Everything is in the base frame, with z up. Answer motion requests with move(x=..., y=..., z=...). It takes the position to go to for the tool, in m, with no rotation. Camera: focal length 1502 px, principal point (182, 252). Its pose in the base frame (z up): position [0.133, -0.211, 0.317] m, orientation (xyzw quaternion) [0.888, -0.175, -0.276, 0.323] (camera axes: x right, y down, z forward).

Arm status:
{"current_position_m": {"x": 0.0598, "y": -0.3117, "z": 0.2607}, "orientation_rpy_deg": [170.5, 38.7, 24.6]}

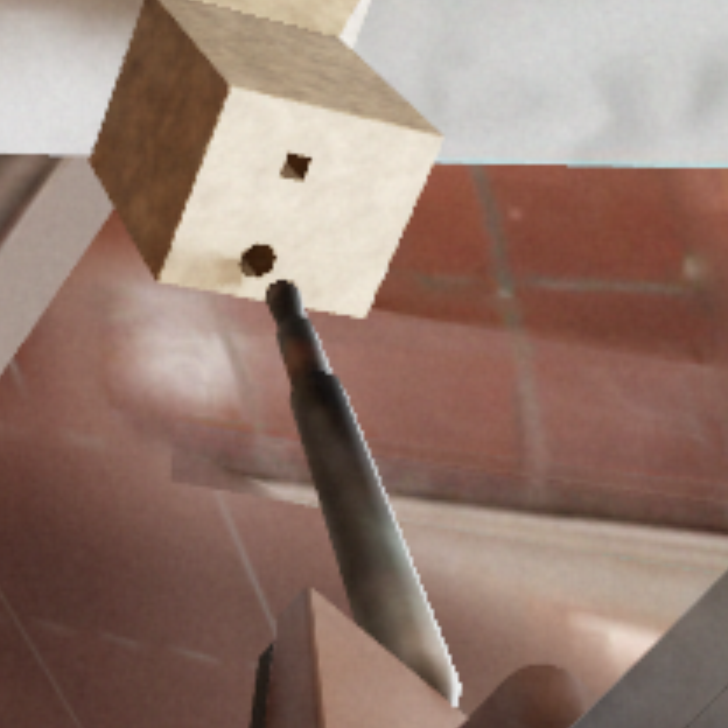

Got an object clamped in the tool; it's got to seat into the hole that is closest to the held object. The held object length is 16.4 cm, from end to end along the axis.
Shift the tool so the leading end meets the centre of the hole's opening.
move(x=0.0527, y=-0.3090, z=0.2531)

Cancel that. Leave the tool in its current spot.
move(x=0.0598, y=-0.3117, z=0.2607)
